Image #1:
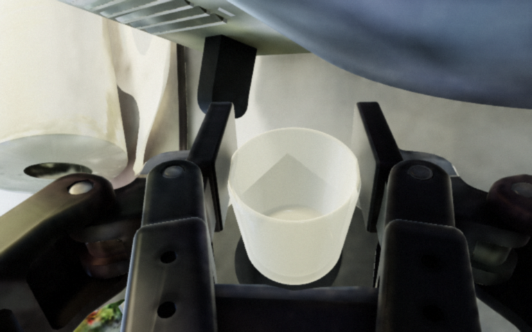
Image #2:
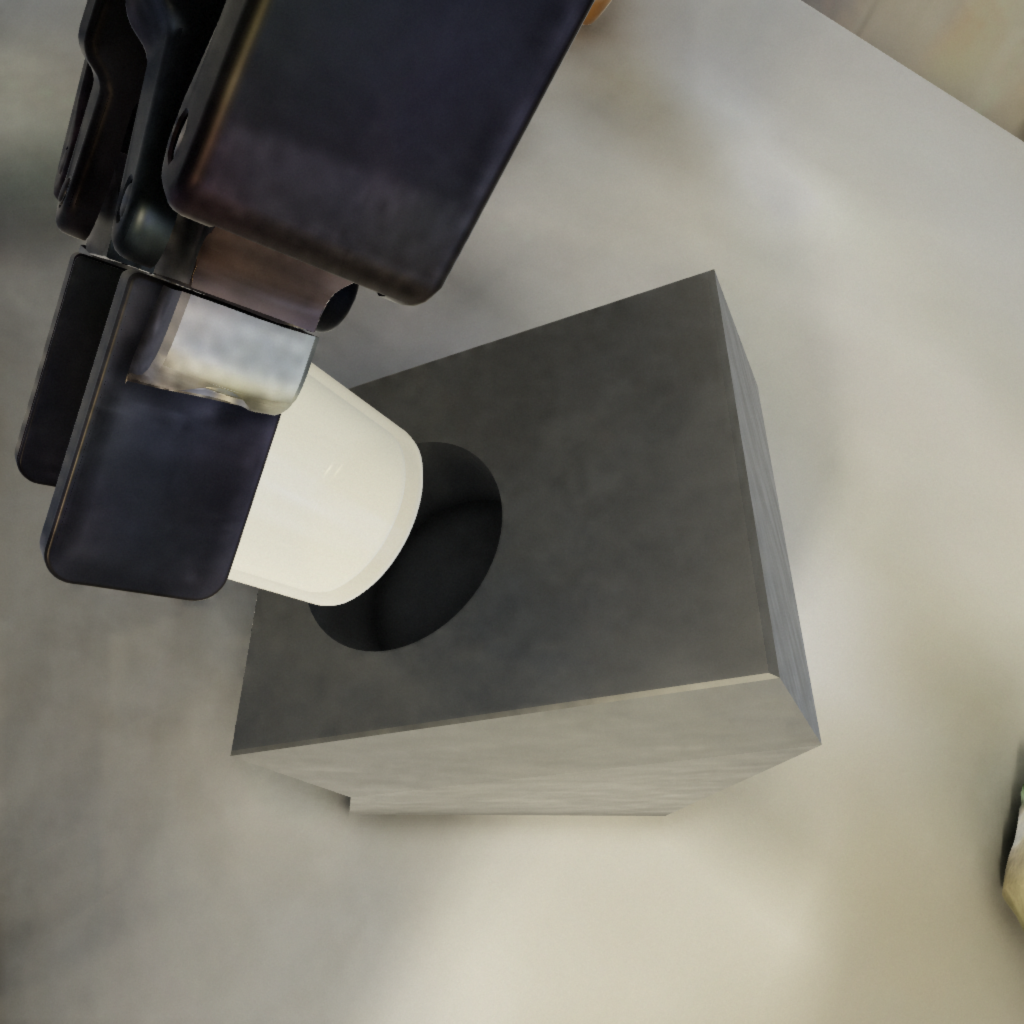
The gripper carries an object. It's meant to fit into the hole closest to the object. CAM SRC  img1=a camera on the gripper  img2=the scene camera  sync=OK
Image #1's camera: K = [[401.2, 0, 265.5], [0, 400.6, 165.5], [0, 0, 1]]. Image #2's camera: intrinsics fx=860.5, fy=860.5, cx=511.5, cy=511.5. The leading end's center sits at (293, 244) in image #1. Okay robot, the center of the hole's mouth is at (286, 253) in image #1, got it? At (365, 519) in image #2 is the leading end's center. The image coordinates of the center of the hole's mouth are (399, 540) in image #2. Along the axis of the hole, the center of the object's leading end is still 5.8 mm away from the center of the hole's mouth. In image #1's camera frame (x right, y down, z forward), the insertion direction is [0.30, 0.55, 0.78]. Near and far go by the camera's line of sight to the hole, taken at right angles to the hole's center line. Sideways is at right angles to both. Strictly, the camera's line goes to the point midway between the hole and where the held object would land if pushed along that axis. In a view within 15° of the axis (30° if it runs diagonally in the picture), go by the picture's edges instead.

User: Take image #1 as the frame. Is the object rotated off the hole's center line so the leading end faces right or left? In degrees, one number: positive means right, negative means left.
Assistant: -14
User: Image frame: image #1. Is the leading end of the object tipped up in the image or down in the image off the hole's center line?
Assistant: Down
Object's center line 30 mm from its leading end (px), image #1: (293, 189)
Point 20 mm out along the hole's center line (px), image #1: (270, 230)
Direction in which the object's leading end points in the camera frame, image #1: [0.05, 0.71, 0.71]
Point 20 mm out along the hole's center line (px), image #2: (332, 487)
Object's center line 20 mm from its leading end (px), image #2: (268, 471)
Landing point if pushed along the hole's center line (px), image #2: (383, 533)
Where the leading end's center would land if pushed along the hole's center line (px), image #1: (297, 250)
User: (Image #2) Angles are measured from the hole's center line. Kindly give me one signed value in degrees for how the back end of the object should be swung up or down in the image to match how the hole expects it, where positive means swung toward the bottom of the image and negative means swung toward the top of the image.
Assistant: -11°
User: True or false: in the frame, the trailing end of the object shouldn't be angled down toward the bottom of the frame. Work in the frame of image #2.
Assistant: True
